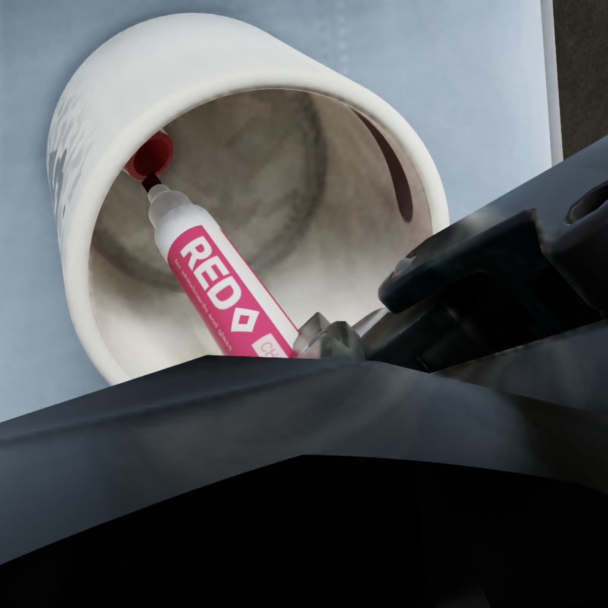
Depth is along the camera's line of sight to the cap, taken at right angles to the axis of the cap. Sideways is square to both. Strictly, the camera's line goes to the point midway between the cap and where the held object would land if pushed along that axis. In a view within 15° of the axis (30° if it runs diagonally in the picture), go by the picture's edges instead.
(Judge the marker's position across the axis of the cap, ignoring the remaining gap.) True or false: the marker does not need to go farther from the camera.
False

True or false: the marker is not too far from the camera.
True

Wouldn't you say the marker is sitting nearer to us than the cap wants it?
Yes

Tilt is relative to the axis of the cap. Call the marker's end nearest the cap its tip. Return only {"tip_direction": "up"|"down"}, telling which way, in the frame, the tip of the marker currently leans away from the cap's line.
{"tip_direction": "up"}

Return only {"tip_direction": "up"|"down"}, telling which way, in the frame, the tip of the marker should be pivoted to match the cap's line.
{"tip_direction": "down"}

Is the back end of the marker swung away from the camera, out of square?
No

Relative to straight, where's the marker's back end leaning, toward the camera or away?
It's leaning toward the camera.

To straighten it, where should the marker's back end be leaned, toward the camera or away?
It should be leaned away from the camera.
